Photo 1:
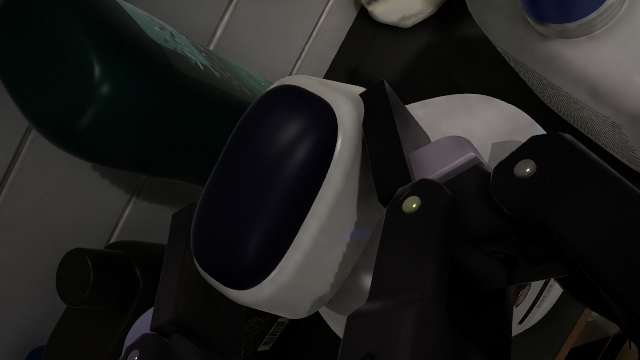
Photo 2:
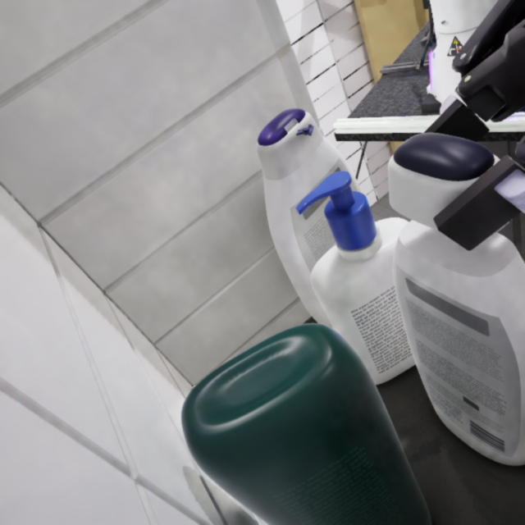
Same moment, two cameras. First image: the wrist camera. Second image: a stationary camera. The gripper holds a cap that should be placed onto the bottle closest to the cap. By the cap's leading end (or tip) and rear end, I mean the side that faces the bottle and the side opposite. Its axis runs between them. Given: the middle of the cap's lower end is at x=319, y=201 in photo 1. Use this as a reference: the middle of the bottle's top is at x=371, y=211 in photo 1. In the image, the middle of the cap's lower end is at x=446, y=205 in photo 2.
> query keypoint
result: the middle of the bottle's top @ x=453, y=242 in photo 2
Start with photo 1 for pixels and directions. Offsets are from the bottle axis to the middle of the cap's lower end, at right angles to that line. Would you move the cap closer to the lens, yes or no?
Yes
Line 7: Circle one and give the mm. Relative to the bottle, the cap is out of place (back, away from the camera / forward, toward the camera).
Back, away from the camera, 2 mm
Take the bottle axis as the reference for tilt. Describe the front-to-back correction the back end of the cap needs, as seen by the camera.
Leaning away from the camera
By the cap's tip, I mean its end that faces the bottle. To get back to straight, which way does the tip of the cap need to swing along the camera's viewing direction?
Toward the camera
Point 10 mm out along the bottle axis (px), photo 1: x=356, y=207
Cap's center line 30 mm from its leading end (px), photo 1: x=253, y=184
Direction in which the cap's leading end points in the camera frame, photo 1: [0.45, 0.14, 0.88]
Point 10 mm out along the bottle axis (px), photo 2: x=450, y=227
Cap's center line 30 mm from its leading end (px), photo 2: x=439, y=150
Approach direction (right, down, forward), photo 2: [0.39, 0.68, 0.62]
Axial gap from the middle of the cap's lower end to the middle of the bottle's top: 26 mm
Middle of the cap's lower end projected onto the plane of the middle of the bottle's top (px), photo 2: x=453, y=244
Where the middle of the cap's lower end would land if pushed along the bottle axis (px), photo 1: x=365, y=214
